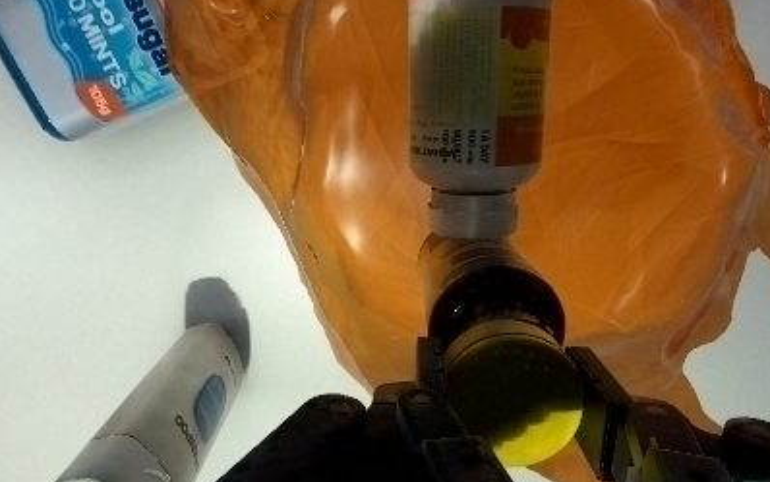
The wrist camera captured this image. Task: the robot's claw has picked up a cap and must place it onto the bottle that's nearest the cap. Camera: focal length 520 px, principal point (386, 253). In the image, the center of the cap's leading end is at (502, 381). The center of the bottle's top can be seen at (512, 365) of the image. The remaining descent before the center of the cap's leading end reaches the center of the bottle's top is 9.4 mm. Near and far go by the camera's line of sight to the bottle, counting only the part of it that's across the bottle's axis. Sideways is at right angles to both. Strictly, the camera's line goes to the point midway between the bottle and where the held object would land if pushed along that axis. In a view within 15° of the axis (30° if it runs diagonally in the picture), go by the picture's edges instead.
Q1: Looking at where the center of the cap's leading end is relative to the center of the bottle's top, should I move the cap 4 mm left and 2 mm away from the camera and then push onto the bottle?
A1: Not yet. That move goes the wrong way. Swing the cap's back end 3° away from the camera, pivoting on its leading end. Shift the cap 4 mm right and 2 mm away from the camera. Then guide it straight on.
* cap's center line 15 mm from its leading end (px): (512, 408)
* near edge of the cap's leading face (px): (479, 324)
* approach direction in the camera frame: [0.01, -0.30, 0.95]
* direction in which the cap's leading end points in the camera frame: [0.03, -0.25, 0.97]
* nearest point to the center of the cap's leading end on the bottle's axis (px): (518, 381)
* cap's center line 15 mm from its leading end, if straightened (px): (513, 410)
